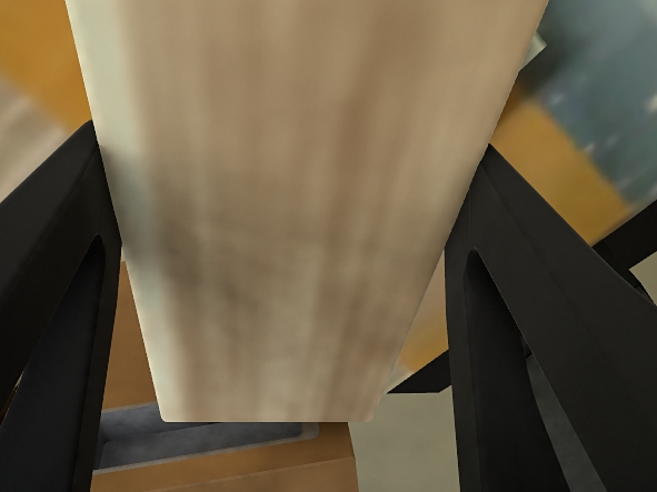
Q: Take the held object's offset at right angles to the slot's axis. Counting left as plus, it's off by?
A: -19 mm
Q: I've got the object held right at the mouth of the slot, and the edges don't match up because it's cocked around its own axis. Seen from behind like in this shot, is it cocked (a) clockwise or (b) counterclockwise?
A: a
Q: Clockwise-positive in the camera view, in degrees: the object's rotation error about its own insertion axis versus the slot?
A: 5°
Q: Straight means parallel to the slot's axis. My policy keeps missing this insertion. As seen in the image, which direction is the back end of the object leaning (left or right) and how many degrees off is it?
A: Right, 5 degrees
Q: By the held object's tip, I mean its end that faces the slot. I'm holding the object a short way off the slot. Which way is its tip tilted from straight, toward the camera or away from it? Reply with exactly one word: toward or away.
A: away
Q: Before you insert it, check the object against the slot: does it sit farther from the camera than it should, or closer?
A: Closer
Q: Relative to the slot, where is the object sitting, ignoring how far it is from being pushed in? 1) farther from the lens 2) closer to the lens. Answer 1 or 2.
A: 2
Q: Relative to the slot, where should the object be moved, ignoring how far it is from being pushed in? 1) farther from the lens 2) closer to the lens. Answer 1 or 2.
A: 1
